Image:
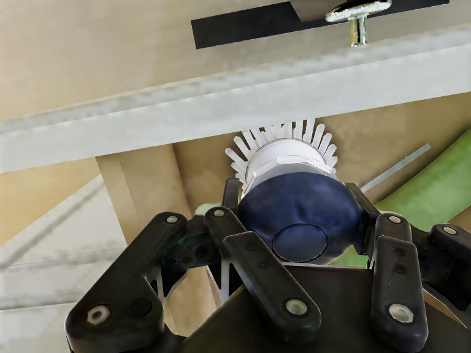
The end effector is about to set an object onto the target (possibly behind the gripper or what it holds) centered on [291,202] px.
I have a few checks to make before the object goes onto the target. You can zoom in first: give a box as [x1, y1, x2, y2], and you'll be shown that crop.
[170, 70, 400, 300]
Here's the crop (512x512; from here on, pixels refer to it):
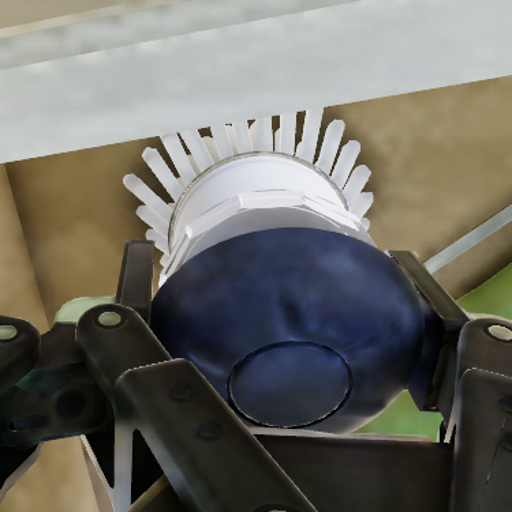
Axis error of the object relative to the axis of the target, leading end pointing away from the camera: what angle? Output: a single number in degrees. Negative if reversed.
-14
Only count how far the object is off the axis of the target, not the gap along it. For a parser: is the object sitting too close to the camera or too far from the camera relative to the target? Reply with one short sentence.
It is too far from the camera.
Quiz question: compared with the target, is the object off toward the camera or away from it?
Away from it
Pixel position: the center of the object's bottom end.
(279, 339)
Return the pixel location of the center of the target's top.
(271, 294)
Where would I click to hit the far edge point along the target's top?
(292, 387)
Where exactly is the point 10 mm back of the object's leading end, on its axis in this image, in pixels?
(286, 373)
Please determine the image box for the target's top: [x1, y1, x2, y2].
[162, 190, 383, 387]
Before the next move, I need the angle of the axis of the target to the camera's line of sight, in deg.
26
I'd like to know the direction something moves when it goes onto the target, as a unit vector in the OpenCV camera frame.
[0.08, -0.35, 0.93]
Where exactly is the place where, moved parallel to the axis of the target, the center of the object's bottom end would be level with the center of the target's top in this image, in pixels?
(272, 307)
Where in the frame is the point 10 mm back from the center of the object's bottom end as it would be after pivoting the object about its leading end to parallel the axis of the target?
(284, 364)
